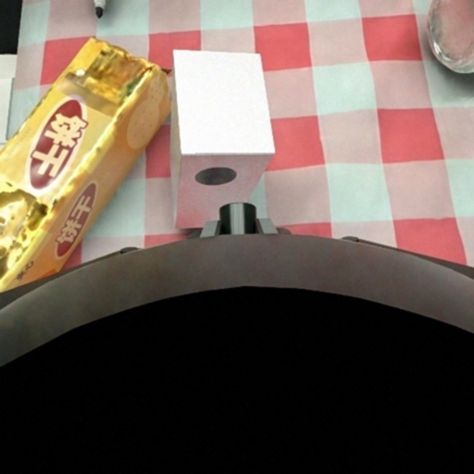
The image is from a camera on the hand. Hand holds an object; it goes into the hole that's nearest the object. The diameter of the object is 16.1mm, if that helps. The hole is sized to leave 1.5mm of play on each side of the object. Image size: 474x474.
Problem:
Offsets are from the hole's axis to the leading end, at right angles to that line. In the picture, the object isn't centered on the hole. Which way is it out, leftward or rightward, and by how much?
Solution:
Rightward, 8.0 mm

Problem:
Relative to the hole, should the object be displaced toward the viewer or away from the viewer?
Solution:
Away from the viewer

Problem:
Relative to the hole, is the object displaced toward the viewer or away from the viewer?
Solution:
Toward the viewer

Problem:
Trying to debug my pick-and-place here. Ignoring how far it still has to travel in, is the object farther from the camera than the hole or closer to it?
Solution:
Closer

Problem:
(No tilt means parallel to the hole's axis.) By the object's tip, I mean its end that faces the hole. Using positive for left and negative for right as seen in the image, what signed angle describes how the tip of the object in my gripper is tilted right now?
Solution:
-3.6°

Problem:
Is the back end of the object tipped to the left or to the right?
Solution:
left

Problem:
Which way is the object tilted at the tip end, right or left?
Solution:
Right
